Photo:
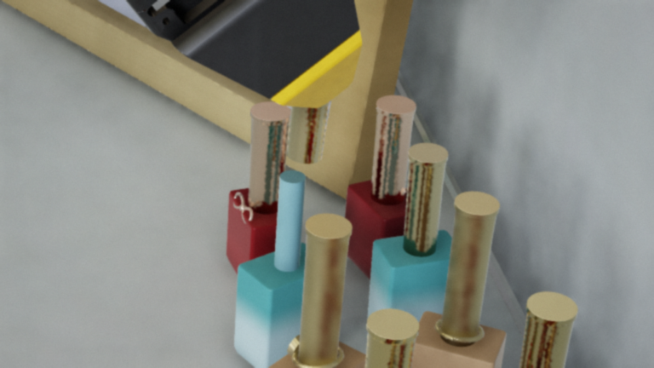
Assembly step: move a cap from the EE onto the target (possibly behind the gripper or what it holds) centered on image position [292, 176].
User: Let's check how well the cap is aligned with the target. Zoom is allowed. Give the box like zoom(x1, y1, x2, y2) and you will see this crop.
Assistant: zoom(260, 80, 380, 200)
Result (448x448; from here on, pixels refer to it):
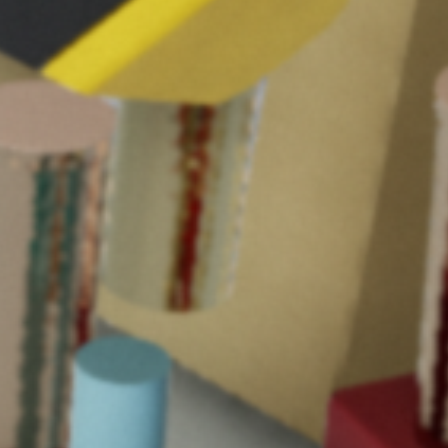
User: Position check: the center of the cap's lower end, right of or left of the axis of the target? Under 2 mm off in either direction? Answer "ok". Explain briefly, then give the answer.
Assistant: Lower end at x=166, y=281, target at x=123, y=360
Gap along the axis ≈ 10.5 mm
Pushed straight on, it lands at x=159, y=377
Its miss has a component of 36.9 px right
Scale that way ≈ 10.47 px/mm
Offset = 36.9 / 10.47 = 3.5 mm
Answer: Right
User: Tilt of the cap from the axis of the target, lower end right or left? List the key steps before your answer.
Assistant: Lower end at x=166, y=281
10 mm back along its center line: x=177, y=187
If it were straight, that would be at x=173, y=188
The difference has a component of 4.2 px right
At about 10.69 px/mm, that's 4.2 / 10.69 = 0.4 mm
Its back end leans asin(0.4 / 10) = 2° that way, so its lower end points left
Answer: Left
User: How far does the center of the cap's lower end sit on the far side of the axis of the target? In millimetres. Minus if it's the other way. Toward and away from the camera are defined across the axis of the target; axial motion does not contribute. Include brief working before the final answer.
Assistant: Lower end at x=166, y=281, target at x=123, y=360
Gap along the axis ≈ 10.5 mm
Pushed straight on, it lands at x=159, y=377
Its miss has a component of 14.6 px towards the camera
Scale that way ≈ 5.24 px/mm
Offset = 14.6 / 5.24 = 2.8 mm
Answer: -2.8
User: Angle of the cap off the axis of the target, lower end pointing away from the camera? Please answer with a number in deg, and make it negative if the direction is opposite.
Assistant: -2
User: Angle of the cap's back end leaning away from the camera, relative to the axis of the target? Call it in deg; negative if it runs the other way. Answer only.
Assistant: 2
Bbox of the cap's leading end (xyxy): [100, 250, 232, 312]
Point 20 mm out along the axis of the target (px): x=136, y=176
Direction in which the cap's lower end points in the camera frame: [-0.11, 0.88, 0.47]
